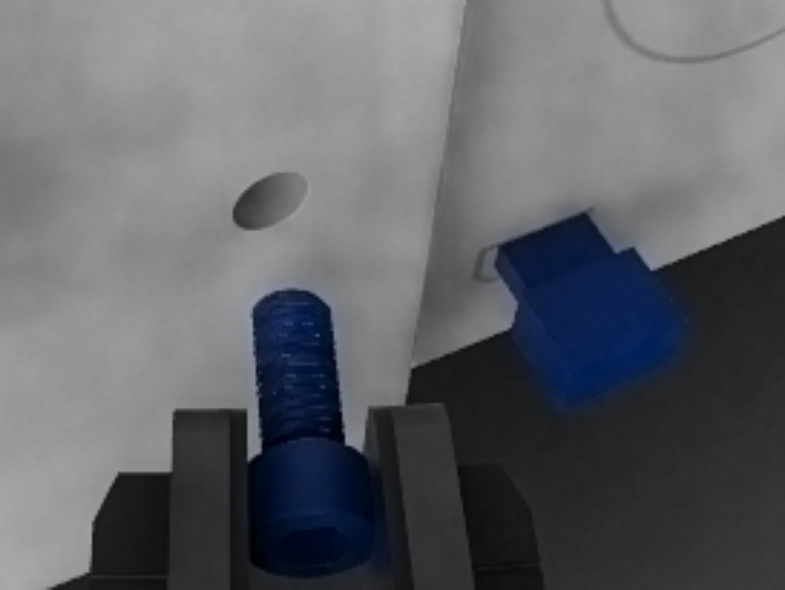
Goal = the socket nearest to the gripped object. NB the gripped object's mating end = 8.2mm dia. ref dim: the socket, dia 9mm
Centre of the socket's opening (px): [271, 202]
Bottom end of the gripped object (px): [291, 312]
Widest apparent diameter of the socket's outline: 81 px
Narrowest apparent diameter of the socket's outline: 46 px
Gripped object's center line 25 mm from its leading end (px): [309, 520]
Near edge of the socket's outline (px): [260, 181]
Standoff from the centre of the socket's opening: 14.4 mm
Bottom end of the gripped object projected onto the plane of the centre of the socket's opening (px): [235, 213]
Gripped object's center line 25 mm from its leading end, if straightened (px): [401, 510]
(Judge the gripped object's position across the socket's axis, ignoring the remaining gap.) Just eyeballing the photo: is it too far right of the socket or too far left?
It's too far left.
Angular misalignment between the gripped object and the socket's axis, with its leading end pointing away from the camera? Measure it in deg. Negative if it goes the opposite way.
+12
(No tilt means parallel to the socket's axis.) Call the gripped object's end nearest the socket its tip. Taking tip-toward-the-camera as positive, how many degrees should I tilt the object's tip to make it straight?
12 degrees
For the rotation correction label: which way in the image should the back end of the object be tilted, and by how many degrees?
Right, 18°
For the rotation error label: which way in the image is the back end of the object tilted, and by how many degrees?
Left, 18°
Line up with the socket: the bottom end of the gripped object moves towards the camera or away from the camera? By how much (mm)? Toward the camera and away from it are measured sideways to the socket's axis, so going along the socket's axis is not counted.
Away, 1.5 mm
